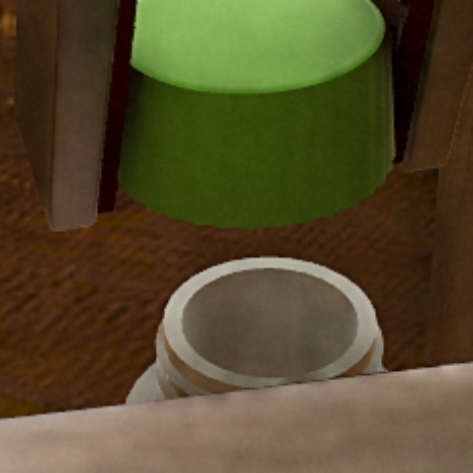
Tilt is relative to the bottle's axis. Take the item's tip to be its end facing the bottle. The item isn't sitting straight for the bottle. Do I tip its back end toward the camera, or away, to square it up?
Toward
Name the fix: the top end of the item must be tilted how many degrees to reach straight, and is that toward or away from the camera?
7.3 degrees toward the camera
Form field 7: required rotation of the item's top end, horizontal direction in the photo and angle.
Right, 2.3°
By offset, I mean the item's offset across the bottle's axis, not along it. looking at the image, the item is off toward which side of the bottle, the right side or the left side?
the left side
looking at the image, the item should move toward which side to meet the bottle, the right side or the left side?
the right side
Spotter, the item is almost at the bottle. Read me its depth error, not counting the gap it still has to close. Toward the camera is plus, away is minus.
+4.1 mm
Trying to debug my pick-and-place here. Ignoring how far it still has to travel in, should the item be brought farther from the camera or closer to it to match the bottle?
Farther
